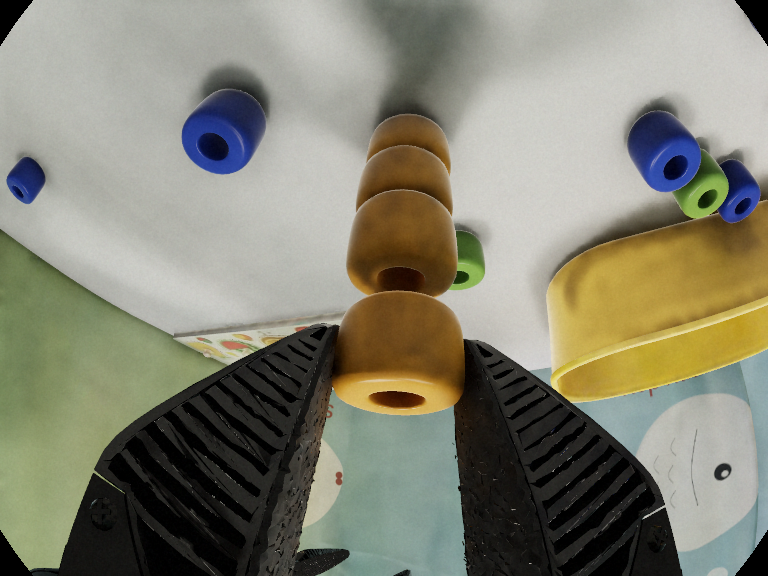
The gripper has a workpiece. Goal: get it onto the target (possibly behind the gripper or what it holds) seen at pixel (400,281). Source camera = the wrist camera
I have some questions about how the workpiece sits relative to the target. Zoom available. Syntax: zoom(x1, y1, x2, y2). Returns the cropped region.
zoom(270, 200, 560, 490)
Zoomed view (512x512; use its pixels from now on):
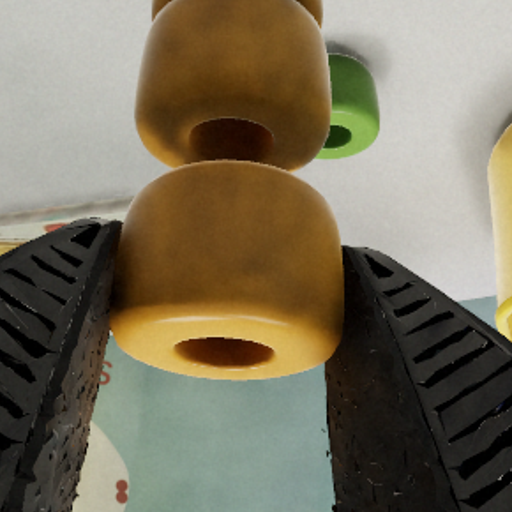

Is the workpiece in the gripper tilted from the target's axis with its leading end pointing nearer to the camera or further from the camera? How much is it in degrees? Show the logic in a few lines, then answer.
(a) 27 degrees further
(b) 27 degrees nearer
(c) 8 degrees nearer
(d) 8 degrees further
If it were straight, the workpiece would be seen about 66° from end-on
It's seen about 58° from end-on
Its back end leans 66 - 58 = 8° nearer to the camera, so its leading end points further from the camera
Answer: d

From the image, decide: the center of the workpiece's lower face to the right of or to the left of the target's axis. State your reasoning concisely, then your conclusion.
Leading end at [232, 215], target at [230, 143]
Gap along the axis ≈ 9.8 mm
Pushed straight on, it lands at [235, 152]
Its miss has a component of 4.8 px to the right
Scale that way ≈ 7.2 px/mm
Offset = 4.8 / 7.2 = 0.7 mm
Answer: right

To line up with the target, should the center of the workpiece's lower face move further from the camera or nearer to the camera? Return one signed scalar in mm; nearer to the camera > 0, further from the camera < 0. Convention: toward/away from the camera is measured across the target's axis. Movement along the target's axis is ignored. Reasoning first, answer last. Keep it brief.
Leading end at [232, 215], target at [230, 143]
Gap along the axis ≈ 9.8 mm
Pushed straight on, it lands at [235, 152]
Its miss has a component of 8.1 px further from the camera
Scale that way ≈ 3.7 px/mm
Offset = 8.1 / 3.7 = 2.2 mm
Answer: 2.2

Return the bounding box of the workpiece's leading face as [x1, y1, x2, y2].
[132, 153, 332, 261]

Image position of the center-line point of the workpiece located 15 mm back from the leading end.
[226, 322]

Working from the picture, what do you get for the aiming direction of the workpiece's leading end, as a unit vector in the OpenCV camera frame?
[0.08, -0.79, 0.61]
